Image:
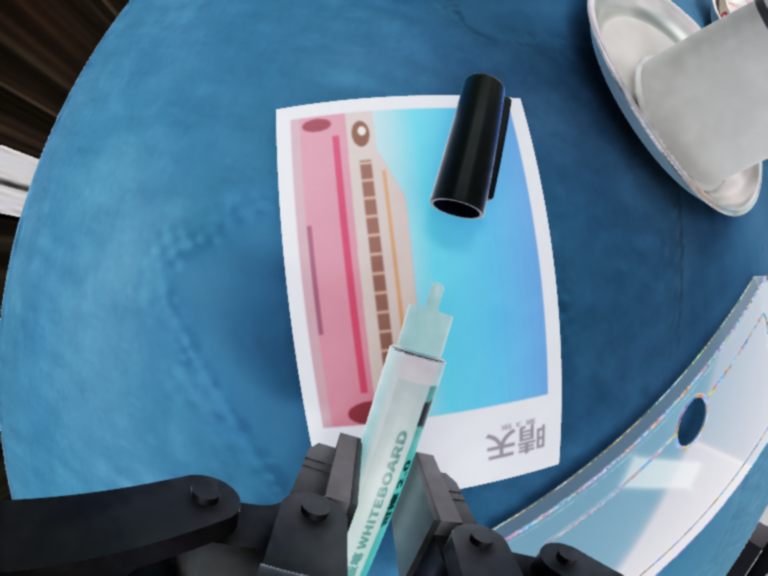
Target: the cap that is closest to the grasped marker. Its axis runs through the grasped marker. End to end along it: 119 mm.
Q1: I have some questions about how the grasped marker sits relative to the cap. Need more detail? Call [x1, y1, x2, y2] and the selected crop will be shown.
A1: [250, 100, 620, 470]
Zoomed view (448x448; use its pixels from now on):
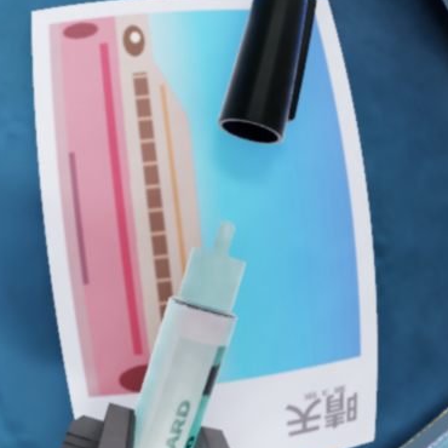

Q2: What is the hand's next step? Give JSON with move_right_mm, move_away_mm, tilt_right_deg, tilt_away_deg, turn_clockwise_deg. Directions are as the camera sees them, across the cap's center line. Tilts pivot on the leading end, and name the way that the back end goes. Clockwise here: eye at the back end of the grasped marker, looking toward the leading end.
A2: {"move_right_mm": -0.4, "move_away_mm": 2.0, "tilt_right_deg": 1, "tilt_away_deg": 2, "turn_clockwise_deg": 0}
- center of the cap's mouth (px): (250,132)
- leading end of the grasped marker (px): (228,221)
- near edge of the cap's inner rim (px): (252,123)
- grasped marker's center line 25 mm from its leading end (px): (197,327)
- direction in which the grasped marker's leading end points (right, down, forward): [0.29, -0.96, 0.06]
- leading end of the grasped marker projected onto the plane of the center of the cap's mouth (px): (252,130)
